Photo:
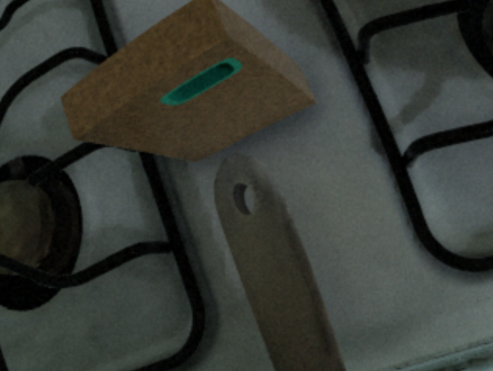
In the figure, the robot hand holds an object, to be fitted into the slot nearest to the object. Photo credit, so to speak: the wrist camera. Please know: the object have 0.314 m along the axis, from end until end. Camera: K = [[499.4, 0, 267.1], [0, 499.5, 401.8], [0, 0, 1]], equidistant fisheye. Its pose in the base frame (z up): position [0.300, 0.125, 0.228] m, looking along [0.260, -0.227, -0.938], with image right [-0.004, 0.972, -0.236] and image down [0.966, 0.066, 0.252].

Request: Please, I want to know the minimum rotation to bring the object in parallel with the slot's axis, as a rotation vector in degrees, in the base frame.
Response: [0, 1, 0]
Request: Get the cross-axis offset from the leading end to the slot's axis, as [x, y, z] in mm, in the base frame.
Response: [-0.2, 0.5, 5.0]
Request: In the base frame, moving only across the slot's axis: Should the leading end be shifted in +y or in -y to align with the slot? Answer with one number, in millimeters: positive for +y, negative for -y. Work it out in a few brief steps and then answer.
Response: Move right ≈ -0.5 mm, along [-0.35, 0.91, -0.21]
Move away from the camera ≈ -5.0 mm, along [0.07, -0.19, -0.98]
y: -0.5 × 0.91 + -5.0 × -0.19 = 0.5 mm
Answer: 0.5
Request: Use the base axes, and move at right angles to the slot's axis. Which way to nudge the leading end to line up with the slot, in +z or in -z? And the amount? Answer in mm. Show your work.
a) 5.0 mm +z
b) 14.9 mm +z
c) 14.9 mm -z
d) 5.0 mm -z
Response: Move right ≈ -0.5 mm, along [-0.35, 0.91, -0.21]
Move away from the camera ≈ -5.0 mm, along [0.07, -0.19, -0.98]
z: -0.5 × -0.21 + -5.0 × -0.98 = 5.0 mm
Answer: a
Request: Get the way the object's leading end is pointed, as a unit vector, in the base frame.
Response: [-0.94, -0.35, -0.02]
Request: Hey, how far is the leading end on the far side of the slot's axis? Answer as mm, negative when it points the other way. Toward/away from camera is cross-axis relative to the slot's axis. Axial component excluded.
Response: 5.0
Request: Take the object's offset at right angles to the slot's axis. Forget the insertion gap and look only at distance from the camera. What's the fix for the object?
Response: Move it toward the camera.
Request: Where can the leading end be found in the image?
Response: [232, 157]
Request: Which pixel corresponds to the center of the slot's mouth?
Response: [201, 82]
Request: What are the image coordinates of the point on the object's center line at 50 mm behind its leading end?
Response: [283, 294]
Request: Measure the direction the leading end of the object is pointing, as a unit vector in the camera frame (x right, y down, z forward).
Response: [-0.33, -0.93, -0.14]
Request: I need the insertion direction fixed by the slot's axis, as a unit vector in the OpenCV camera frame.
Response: [-0.34, -0.93, -0.16]
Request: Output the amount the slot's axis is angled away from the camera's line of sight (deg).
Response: 62°
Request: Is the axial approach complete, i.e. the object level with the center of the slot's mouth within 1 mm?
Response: No
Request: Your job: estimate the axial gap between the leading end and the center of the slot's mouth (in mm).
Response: 28.7 mm
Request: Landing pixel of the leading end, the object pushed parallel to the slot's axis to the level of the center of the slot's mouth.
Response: [205, 88]
